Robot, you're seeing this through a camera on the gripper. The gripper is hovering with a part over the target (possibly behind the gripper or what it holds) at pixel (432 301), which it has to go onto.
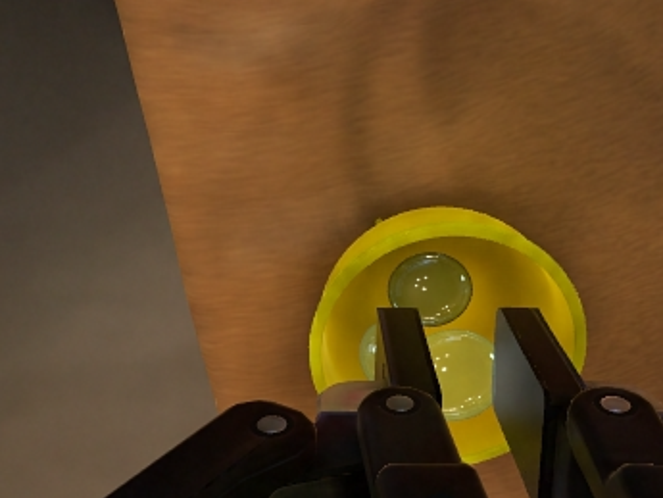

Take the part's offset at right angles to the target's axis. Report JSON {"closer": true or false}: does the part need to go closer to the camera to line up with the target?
{"closer": false}
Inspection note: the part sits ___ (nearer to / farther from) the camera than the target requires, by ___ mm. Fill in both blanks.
Nearer to, 2.0 mm
